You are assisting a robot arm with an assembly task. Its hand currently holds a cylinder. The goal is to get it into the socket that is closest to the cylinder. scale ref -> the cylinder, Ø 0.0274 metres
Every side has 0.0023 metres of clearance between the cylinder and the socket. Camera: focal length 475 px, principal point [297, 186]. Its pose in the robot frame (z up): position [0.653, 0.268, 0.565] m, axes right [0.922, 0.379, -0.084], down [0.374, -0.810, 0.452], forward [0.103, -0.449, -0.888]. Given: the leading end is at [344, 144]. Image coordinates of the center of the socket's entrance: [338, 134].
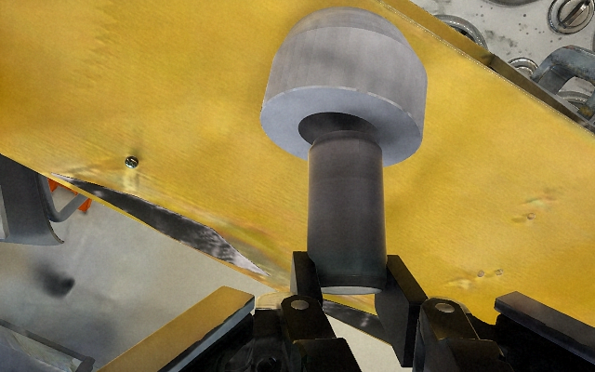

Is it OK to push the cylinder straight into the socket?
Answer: Not yet. Tilt the cylinder's rear end 9 degrees left and 3 degrees closer to the camera, pivoting on its leading end. Move the cylinder 2.8 mm left and 2.5 mm farther from the camera. Then guide it straight in.
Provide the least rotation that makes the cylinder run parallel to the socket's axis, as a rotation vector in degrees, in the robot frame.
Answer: [0, -7, -6]
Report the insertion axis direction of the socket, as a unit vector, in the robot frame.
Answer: [-0.14, 0.64, -0.76]
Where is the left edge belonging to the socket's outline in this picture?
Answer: [298, 128]
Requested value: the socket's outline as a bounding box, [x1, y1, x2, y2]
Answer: [298, 112, 380, 154]
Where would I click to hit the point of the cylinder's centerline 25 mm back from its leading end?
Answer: [345, 208]
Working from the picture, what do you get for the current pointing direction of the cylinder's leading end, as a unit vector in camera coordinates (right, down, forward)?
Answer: [0.02, -0.94, 0.33]
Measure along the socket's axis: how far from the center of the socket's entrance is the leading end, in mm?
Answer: 5.0 mm
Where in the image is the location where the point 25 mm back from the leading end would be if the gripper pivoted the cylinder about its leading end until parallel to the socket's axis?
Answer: [334, 206]
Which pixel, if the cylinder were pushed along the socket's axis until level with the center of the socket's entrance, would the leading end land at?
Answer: [346, 132]
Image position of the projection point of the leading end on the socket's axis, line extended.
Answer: [337, 146]
